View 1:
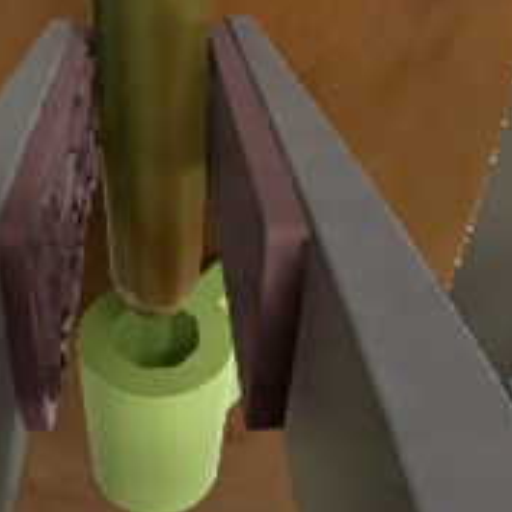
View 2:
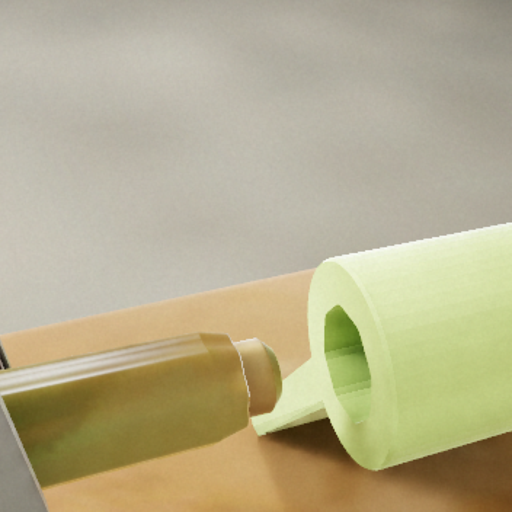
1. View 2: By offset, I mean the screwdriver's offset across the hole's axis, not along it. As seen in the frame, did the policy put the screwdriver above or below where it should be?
Above

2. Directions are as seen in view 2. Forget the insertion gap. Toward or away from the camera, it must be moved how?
Away from the camera

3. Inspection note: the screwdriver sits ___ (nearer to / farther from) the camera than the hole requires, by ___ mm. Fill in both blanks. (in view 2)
Nearer to, 1 mm

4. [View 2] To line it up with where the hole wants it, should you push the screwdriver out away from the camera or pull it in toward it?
Push out
